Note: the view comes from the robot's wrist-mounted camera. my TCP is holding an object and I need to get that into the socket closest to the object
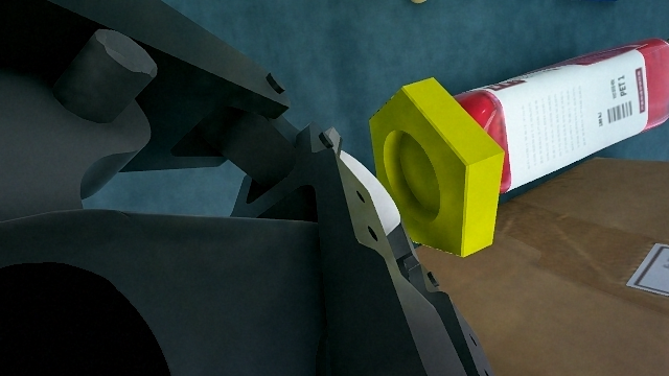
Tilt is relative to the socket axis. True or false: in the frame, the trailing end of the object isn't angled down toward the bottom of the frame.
False
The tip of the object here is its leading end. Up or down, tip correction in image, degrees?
Down 21.0°
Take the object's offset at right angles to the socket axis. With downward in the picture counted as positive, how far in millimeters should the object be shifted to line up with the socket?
+2.7 mm
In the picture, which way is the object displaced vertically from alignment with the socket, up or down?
Up
